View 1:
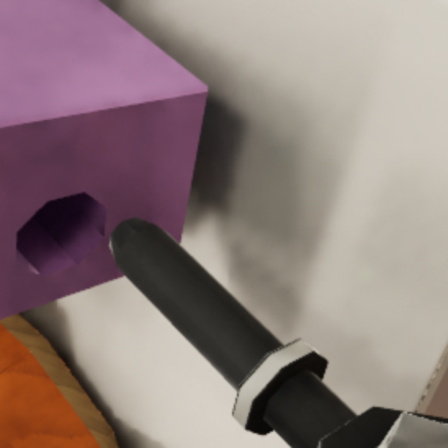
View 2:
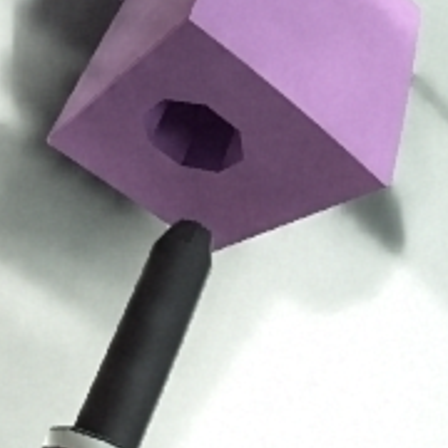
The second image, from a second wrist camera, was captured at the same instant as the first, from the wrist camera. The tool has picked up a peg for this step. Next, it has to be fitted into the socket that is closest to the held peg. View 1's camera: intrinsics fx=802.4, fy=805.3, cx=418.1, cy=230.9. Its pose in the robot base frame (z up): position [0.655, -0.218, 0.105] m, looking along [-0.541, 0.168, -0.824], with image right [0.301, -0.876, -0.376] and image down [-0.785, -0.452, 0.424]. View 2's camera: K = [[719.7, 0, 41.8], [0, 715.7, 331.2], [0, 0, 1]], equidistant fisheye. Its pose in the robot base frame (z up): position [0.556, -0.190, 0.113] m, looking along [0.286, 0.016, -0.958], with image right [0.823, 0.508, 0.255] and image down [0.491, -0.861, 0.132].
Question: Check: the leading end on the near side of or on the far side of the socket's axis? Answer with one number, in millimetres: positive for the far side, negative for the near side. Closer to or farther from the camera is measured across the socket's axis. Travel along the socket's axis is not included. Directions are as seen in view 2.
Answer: 5.0
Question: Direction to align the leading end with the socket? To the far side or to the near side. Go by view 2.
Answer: Near side
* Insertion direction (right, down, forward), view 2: [0.41, -0.86, 0.30]
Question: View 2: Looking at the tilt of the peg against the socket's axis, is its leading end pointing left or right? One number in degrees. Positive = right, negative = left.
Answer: 0
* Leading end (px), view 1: [125, 232]
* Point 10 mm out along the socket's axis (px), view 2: [165, 200]
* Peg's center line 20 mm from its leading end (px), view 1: [223, 329]
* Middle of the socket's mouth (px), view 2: [192, 137]
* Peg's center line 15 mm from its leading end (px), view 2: [150, 336]
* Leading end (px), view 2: [193, 229]
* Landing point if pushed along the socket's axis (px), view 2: [216, 172]
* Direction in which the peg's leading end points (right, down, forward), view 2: [0.41, -0.86, 0.31]
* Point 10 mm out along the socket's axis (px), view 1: [105, 278]
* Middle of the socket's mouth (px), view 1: [62, 234]
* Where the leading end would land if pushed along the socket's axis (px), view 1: [85, 193]
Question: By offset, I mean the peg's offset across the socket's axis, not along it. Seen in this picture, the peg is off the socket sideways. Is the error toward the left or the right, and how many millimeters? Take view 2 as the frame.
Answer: Toward the right, 4.3 mm
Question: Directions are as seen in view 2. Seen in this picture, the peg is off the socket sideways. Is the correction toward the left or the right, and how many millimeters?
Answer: Toward the left, 4.3 mm
